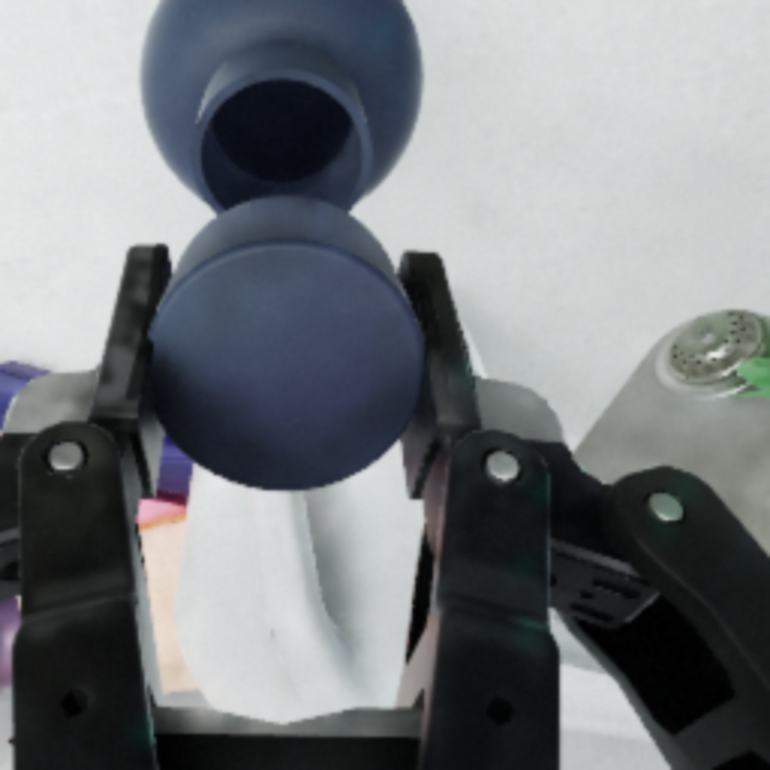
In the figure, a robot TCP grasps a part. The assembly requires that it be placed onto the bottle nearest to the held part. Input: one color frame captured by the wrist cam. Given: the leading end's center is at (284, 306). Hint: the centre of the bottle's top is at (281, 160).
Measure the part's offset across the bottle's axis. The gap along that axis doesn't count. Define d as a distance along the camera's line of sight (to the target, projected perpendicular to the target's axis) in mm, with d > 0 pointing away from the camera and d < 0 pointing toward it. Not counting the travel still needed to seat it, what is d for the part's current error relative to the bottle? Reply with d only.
18.2
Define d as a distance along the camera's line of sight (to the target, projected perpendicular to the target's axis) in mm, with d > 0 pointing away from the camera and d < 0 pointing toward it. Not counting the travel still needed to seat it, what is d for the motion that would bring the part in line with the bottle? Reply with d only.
-18.2
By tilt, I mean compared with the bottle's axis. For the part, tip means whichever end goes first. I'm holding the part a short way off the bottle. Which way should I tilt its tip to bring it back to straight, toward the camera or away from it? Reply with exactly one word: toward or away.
toward
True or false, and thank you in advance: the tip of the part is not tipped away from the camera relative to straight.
False
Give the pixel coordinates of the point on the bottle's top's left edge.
(189, 161)
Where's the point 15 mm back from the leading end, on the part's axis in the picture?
(285, 340)
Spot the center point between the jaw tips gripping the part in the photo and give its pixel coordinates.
(285, 278)
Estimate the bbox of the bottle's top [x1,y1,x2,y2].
[190, 67, 373, 241]
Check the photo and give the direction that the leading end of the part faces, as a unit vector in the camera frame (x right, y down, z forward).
[-0.01, -0.38, 0.92]
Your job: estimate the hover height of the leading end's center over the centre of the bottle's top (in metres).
0.0254
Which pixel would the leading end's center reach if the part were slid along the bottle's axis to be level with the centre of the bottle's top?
(284, 241)
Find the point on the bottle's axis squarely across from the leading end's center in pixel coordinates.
(281, 218)
